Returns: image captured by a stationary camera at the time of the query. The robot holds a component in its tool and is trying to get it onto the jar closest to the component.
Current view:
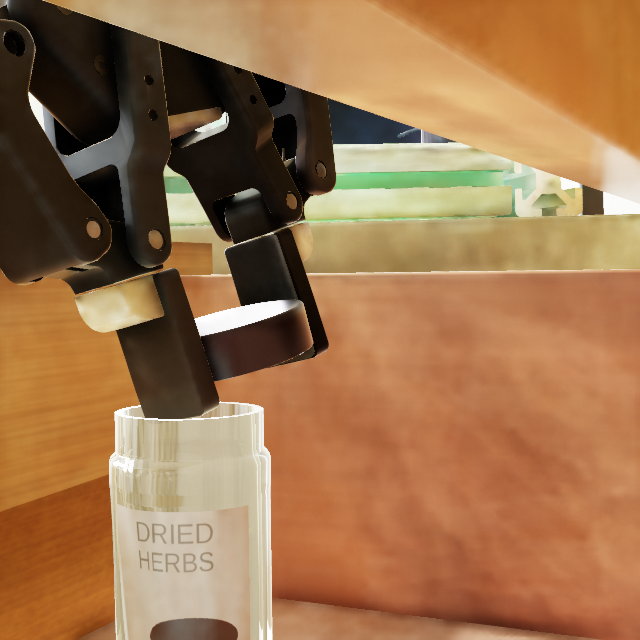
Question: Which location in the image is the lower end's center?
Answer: (235, 362)
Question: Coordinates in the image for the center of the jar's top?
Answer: (189, 409)
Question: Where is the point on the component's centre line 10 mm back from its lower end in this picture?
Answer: (226, 327)
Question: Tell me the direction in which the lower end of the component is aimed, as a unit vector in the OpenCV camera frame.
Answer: [0.23, 0.96, 0.15]
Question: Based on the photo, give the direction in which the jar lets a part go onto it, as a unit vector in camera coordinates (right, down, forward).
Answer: [0.03, 1.00, 0.04]
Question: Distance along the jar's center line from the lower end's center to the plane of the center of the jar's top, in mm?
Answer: 11 mm
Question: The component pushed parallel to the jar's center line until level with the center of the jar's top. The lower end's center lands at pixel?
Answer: (236, 402)
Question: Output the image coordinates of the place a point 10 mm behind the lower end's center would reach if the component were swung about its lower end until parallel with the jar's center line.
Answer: (234, 325)
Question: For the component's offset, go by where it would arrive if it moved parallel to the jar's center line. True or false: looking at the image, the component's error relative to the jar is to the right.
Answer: True
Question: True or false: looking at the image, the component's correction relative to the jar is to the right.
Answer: False
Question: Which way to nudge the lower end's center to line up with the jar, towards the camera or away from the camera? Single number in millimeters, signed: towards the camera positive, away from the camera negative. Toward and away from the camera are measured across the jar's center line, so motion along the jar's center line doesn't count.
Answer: 13
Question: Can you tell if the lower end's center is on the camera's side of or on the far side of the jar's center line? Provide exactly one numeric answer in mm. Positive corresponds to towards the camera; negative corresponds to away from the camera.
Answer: -13
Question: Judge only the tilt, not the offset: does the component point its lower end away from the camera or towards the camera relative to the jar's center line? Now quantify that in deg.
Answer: away, 5°
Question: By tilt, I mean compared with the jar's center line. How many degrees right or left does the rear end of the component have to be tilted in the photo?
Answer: 13° right.
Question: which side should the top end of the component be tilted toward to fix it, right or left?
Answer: right
